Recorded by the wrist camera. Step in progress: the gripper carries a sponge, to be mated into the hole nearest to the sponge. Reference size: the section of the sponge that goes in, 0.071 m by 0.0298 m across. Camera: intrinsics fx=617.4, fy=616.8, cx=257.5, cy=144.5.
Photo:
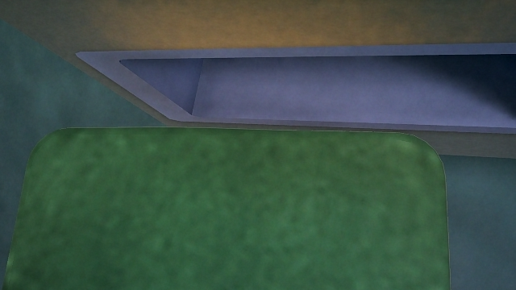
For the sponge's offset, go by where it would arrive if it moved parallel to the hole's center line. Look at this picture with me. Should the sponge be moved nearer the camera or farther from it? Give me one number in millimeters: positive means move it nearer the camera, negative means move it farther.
+1.5 mm
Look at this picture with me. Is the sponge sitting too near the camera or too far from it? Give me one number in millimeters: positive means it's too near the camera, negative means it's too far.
-1.5 mm
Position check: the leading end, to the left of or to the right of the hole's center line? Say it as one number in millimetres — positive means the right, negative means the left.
-12.3
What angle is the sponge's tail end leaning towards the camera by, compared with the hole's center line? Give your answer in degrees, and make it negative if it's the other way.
1
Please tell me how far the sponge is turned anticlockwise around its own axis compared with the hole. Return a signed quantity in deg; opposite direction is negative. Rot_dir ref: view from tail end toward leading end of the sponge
-14
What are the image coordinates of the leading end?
(243, 149)
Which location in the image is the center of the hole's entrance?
(319, 93)
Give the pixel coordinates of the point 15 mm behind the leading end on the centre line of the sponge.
(237, 229)
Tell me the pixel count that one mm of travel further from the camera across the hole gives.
1.9
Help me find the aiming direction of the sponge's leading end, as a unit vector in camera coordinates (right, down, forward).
[0.08, -0.96, 0.28]
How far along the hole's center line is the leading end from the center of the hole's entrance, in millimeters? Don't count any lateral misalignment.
13.1 mm
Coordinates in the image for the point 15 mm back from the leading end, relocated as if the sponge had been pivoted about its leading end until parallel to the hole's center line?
(229, 228)
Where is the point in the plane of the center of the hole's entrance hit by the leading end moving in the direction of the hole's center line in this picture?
(255, 85)
